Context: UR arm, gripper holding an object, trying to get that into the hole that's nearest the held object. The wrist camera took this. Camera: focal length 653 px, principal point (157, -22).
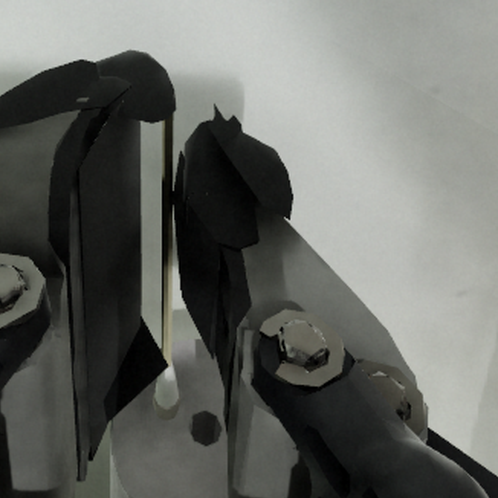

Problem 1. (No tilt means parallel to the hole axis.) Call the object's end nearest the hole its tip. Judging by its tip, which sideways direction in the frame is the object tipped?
Right
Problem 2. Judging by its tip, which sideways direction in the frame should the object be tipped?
Left
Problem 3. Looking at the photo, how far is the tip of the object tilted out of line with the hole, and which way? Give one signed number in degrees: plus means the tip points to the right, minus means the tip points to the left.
4°
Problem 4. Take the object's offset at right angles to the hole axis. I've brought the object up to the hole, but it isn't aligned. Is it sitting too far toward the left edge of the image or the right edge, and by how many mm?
The left edge, 8.2 mm
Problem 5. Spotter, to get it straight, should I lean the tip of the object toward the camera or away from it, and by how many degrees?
Away from the camera, 14°
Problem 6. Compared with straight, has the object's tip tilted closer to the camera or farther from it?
Closer to the camera.
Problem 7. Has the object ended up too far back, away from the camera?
No
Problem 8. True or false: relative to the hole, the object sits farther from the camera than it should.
False
